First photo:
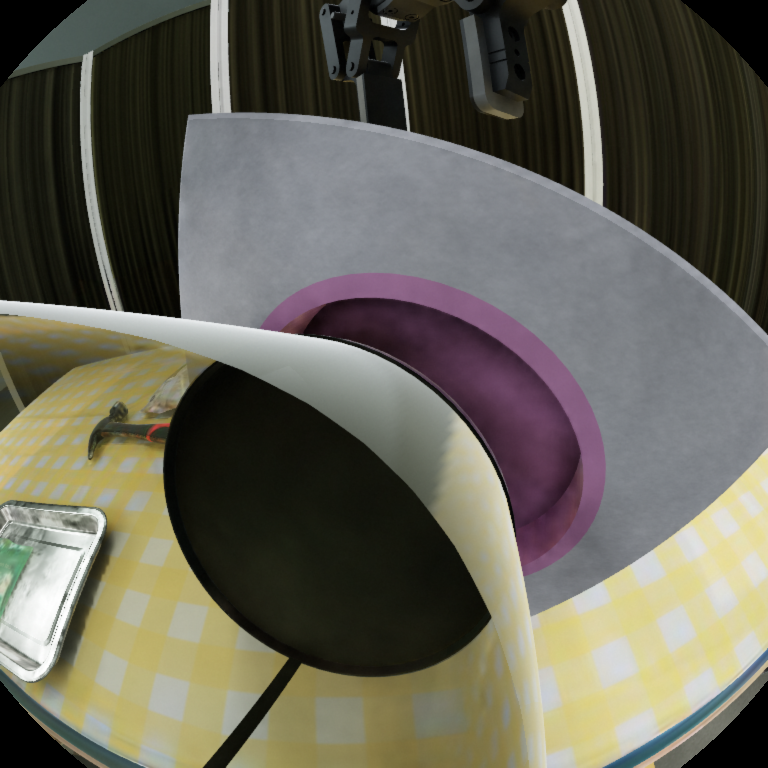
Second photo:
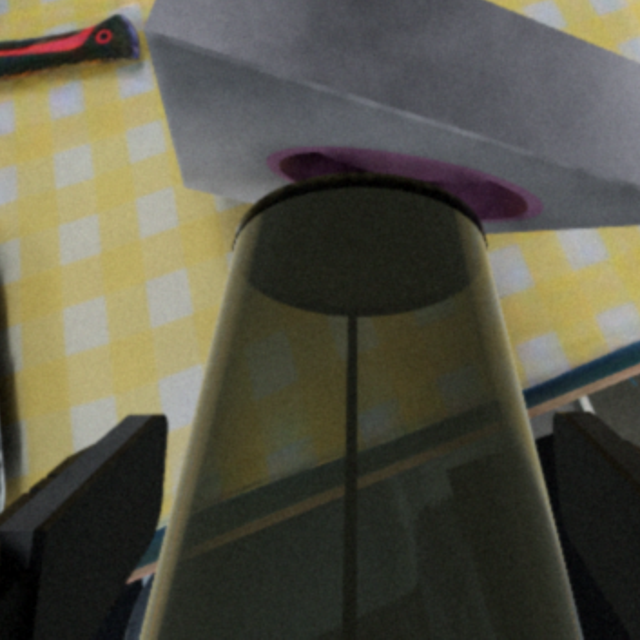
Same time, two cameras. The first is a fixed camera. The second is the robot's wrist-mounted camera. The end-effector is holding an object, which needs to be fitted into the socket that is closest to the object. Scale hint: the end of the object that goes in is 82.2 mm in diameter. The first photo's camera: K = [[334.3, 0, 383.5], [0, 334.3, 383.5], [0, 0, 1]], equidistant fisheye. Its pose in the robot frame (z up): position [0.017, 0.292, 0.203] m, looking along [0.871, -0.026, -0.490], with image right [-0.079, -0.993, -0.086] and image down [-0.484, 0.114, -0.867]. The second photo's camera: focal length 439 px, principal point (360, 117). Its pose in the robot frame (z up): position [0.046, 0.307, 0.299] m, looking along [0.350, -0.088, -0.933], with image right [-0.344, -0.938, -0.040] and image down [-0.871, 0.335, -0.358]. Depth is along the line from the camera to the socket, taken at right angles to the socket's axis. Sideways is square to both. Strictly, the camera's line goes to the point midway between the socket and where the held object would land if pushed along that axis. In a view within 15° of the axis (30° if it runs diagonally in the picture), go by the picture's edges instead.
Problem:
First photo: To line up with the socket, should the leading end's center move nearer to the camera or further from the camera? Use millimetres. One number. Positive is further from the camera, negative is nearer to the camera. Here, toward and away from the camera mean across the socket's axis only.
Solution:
-5.7
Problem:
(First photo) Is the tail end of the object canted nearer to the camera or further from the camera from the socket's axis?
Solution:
nearer
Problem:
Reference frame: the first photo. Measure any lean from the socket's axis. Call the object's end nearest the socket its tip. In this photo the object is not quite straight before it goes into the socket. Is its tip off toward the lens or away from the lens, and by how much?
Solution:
Away from the lens, 28°
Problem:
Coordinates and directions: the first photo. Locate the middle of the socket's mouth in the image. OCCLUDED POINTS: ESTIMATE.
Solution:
(393, 477)
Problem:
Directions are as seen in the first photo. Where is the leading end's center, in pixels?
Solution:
(309, 534)
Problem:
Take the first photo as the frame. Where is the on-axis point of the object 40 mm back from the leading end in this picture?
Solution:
(176, 658)
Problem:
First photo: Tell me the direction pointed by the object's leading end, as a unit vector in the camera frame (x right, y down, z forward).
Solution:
[0.26, -0.07, 0.96]
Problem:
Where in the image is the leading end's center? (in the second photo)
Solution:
(360, 250)
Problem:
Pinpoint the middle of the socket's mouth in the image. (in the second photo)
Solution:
(398, 191)
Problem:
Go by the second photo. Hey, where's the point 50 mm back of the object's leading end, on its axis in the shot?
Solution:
(360, 429)
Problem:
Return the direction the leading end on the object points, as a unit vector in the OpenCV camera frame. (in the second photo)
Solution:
[0.00, -0.68, 0.73]
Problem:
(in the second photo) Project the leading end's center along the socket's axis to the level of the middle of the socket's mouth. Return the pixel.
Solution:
(371, 187)
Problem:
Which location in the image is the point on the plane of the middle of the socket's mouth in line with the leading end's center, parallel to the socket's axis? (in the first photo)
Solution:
(359, 470)
